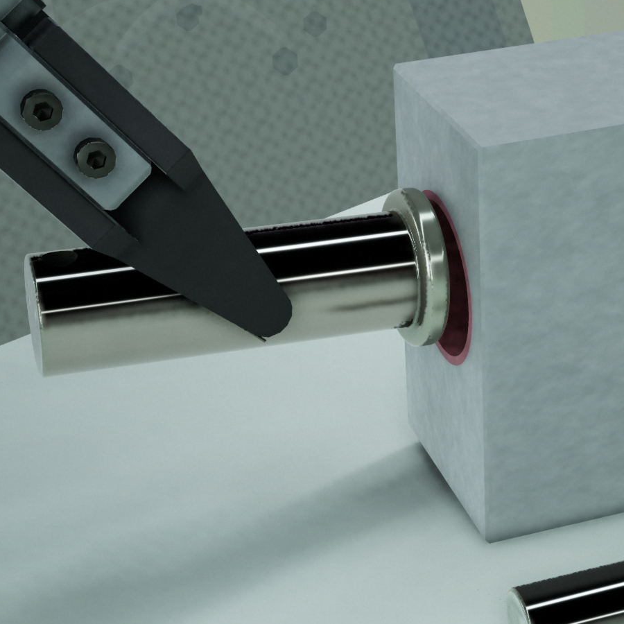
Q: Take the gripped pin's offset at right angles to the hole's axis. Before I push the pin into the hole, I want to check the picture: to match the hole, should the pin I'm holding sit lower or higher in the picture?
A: lower
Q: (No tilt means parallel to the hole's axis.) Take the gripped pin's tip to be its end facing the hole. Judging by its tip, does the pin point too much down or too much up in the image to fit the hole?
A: down
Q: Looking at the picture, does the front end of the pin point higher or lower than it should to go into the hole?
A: lower
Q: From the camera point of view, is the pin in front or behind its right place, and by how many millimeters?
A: In front, 3.4 mm
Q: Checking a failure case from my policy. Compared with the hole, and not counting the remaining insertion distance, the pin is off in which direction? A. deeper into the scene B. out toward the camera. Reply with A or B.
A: B
